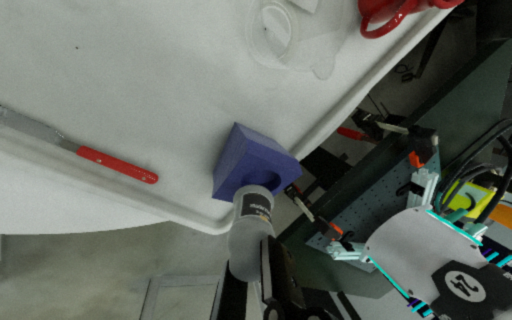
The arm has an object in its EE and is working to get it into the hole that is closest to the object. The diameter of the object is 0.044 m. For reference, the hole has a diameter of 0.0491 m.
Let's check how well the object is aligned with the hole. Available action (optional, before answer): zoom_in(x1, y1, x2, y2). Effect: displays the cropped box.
zoom_in(180, 150, 340, 310)
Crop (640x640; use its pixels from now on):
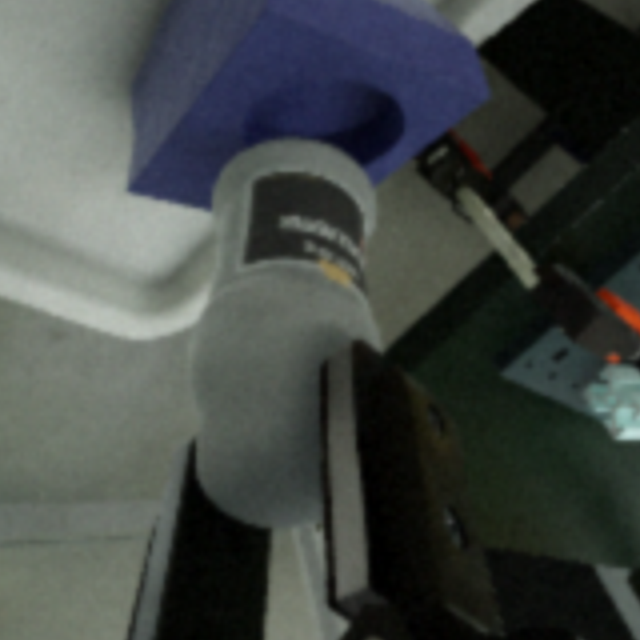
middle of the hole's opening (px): (323, 131)
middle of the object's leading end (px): (294, 205)
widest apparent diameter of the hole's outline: 164 px
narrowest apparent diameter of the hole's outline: 94 px
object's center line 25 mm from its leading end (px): (290, 275)
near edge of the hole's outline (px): (321, 79)
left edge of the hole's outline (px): (241, 137)
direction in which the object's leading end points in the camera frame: [0.02, -0.41, 0.91]
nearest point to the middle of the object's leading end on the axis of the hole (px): (330, 205)
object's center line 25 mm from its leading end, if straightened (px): (298, 299)
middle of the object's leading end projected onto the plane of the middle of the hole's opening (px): (290, 130)
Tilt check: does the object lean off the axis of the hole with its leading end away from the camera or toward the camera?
away
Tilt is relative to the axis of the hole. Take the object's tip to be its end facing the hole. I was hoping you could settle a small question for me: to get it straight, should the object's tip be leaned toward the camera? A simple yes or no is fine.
Yes
